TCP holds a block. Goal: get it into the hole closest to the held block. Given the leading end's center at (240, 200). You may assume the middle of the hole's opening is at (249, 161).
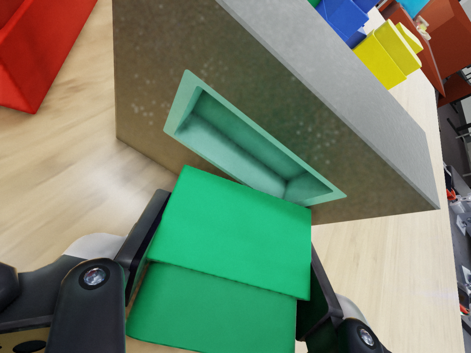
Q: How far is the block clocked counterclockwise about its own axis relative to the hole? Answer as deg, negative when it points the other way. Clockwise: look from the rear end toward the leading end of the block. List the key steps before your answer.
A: Across its leading end, its midline runs from (180, 179) to (293, 218)
Matched to the hole, that would run from (183, 173) to (286, 221)
So it's rolled about 12° counterclockwise
Answer: 12
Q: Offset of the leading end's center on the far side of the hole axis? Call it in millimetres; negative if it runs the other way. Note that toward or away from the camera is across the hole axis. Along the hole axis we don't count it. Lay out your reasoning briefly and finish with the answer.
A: Leading end at (240, 200), hole at (249, 161)
Gap along the axis ≈ 6.1 mm
Pushed straight in, it lands at (244, 190)
Its miss has a component of 28.3 px away from the camera
Scale that way ≈ 1.09 px/mm
Offset = 28.3 / 1.09 = 26.0 mm
Answer: 26.0
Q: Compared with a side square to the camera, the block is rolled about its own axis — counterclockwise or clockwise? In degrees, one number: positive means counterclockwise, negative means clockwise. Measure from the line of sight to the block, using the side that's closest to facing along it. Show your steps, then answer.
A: Across its leading end, its midline runs from (180, 179) to (293, 218)
Square to the camera, that would run from (181, 187) to (300, 213)
So it's rolled about 15° clockwise
Answer: -15
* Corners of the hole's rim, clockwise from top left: (197, 84), (334, 191), (280, 206), (173, 134)
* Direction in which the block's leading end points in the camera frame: [0.20, -0.83, 0.53]
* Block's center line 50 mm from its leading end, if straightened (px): (196, 309)
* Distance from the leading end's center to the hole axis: 26.0 mm
